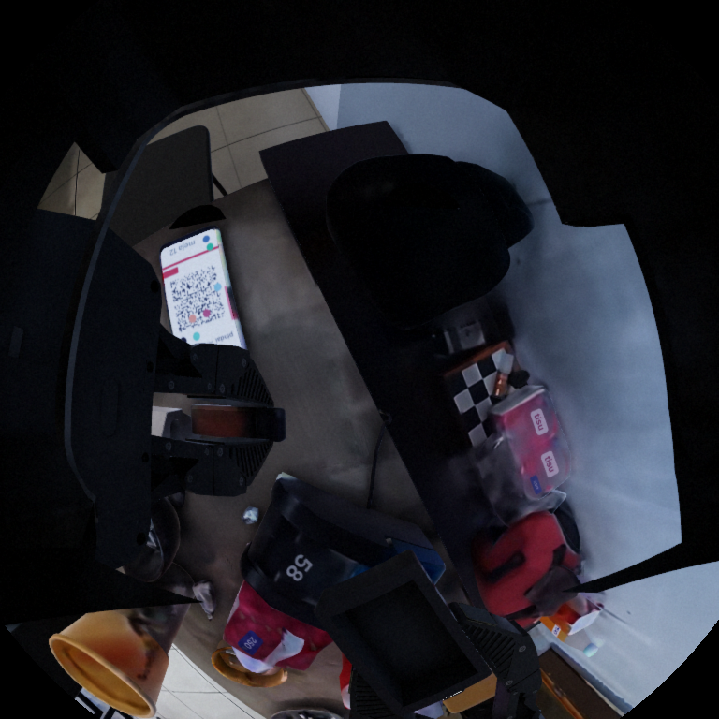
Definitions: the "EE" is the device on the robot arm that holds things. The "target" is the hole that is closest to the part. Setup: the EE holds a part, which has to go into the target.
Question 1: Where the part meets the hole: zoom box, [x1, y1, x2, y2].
[140, 370, 310, 540]
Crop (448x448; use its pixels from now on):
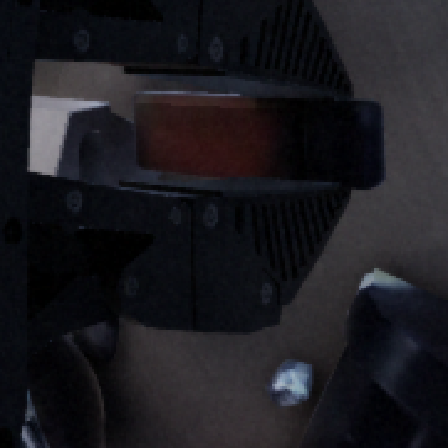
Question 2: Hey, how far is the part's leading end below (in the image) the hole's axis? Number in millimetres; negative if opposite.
-16.7
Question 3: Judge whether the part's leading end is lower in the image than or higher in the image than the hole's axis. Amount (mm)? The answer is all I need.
16.7 mm higher
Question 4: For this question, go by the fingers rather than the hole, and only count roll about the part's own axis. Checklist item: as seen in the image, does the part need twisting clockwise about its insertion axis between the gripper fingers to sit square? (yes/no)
Yes
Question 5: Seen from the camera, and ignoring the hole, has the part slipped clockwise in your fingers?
No
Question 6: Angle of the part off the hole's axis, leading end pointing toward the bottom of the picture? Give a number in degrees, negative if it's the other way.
0
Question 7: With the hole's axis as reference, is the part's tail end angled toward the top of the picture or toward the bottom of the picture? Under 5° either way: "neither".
neither
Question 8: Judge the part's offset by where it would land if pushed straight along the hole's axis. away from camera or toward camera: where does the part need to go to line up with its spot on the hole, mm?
toward camera, 18.2 mm
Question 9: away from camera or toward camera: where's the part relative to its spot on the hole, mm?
away from camera, 18.2 mm
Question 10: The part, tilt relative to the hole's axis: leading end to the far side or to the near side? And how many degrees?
21° to the far side
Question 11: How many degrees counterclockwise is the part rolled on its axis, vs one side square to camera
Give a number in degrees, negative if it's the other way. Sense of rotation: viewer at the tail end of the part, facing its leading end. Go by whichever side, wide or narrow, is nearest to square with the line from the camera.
9
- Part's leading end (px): (140, 130)
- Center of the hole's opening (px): (93, 183)
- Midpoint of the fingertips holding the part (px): (302, 139)
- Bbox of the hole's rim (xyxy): [79, 131, 106, 235]
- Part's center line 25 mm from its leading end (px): (203, 135)
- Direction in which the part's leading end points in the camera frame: [-0.97, 0.05, 0.23]
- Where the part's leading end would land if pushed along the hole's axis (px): (122, 128)
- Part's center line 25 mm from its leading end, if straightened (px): (217, 136)
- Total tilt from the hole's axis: 21°
